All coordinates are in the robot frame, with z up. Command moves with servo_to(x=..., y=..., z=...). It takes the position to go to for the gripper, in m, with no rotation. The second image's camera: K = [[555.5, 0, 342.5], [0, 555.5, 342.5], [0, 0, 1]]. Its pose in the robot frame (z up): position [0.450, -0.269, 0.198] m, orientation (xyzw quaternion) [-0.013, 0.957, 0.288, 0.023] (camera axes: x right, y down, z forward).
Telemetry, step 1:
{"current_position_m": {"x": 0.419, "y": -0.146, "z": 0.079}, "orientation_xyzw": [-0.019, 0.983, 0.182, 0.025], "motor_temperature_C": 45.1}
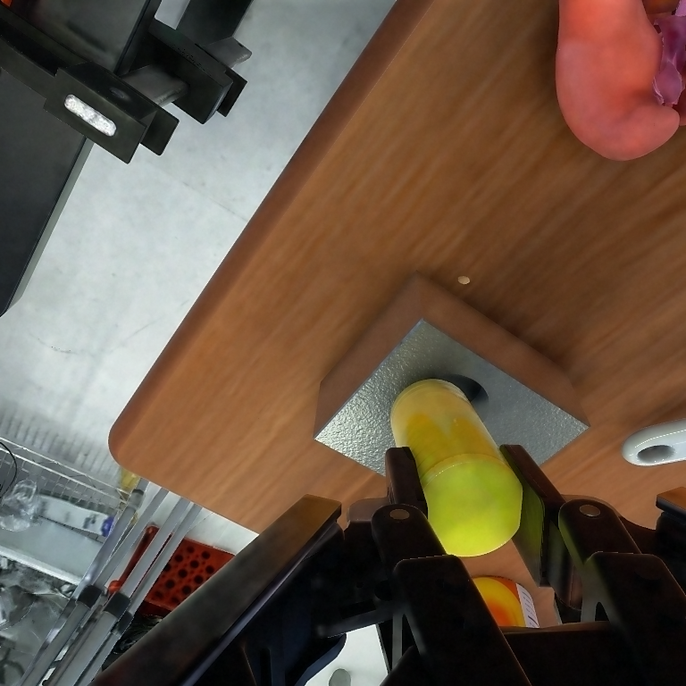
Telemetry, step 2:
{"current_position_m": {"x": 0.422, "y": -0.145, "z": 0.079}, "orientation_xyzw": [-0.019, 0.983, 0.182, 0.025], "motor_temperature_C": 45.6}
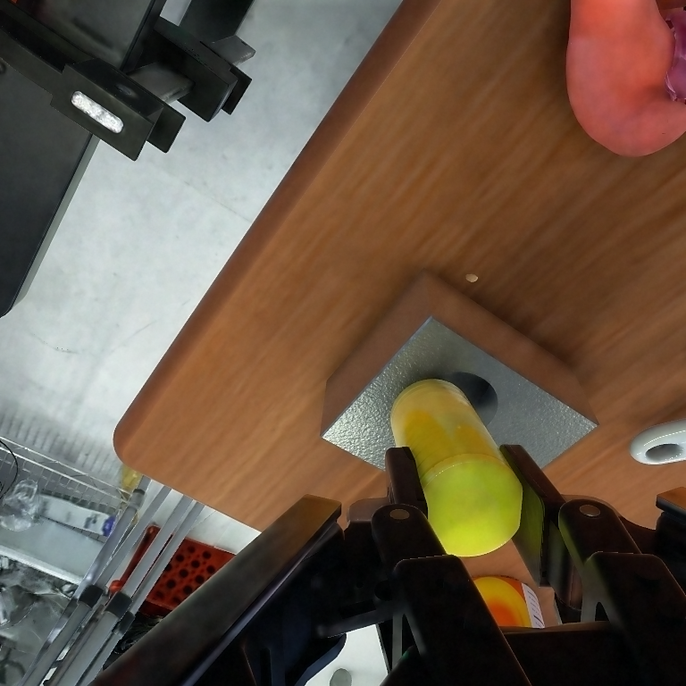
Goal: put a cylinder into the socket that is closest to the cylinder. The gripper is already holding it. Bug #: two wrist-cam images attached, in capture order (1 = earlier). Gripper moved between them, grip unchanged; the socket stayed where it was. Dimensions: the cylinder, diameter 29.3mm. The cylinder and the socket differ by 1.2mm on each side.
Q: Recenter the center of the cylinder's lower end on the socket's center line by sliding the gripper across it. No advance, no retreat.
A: servo_to(x=0.413, y=-0.146, z=0.079)
